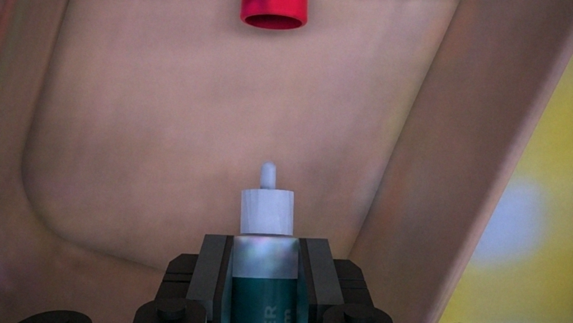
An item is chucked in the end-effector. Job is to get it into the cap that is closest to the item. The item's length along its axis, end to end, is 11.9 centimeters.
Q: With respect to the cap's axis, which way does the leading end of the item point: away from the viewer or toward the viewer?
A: Away
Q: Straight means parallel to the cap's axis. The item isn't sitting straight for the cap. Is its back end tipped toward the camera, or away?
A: Toward
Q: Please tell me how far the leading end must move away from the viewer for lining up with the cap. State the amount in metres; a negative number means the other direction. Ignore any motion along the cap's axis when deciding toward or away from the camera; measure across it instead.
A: -0.0018
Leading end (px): (268, 161)
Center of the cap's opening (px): (273, 21)
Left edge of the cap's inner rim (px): (244, 20)
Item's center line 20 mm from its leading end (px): (266, 245)
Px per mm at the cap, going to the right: 4.2
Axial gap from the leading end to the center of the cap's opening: 0.0332 m
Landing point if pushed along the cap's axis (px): (275, 23)
